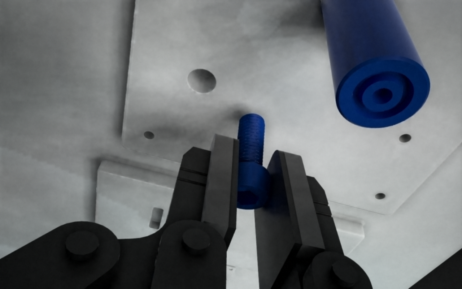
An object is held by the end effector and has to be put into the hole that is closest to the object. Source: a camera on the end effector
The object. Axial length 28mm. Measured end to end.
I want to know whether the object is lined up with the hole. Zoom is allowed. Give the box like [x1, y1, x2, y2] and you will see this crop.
[120, 30, 330, 240]
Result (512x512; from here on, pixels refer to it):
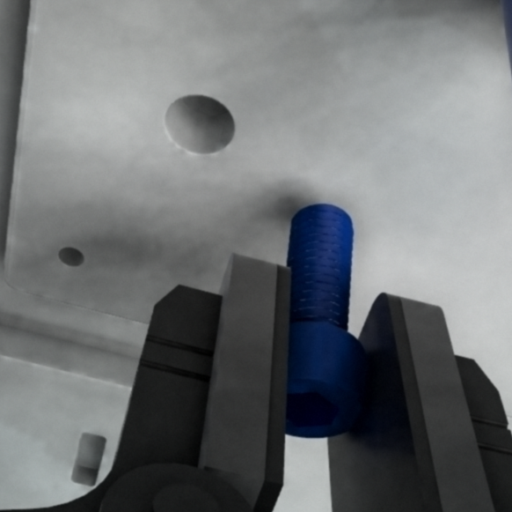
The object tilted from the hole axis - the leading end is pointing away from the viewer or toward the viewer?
toward
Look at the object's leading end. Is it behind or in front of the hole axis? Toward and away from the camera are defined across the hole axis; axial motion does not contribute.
behind
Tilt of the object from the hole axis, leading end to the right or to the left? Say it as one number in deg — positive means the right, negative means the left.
-1
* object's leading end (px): [322, 225]
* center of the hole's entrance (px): [199, 125]
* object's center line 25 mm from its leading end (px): [308, 387]
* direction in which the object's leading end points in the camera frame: [0.10, -0.77, 0.63]
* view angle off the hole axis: 36 degrees
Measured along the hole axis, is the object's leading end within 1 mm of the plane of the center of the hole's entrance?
no
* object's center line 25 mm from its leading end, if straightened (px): [308, 371]
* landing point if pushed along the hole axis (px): [325, 197]
